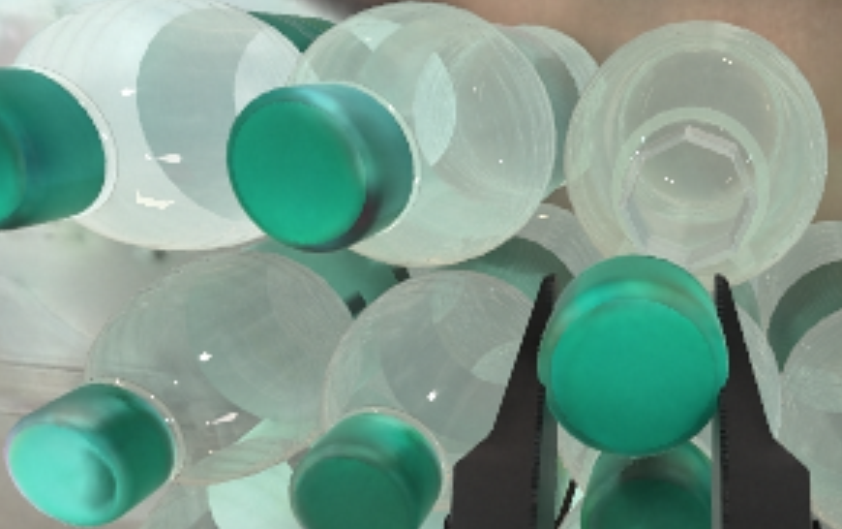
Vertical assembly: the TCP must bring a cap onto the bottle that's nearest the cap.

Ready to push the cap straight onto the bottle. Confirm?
Not yet. Swing the cap's tail end 3 degrees left, pivoting on its leading end. Shift the cap 8.2 mm right and 21.5 mm toward the top of the picture. Then guide it straight on.
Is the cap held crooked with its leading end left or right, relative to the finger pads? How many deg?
0 degrees
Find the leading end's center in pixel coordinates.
(635, 338)
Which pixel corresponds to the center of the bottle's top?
(687, 205)
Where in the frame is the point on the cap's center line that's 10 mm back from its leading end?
(633, 359)
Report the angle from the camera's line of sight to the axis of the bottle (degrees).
10
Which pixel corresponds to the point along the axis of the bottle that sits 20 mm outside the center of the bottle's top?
(684, 227)
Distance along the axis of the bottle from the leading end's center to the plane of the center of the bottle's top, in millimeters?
Unclear when looking along the axis: about 1 to 16 mm. A look from the side would help.
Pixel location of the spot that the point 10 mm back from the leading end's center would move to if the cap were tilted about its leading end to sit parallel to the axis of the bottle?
(630, 359)
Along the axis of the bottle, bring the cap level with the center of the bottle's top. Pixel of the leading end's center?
(641, 316)
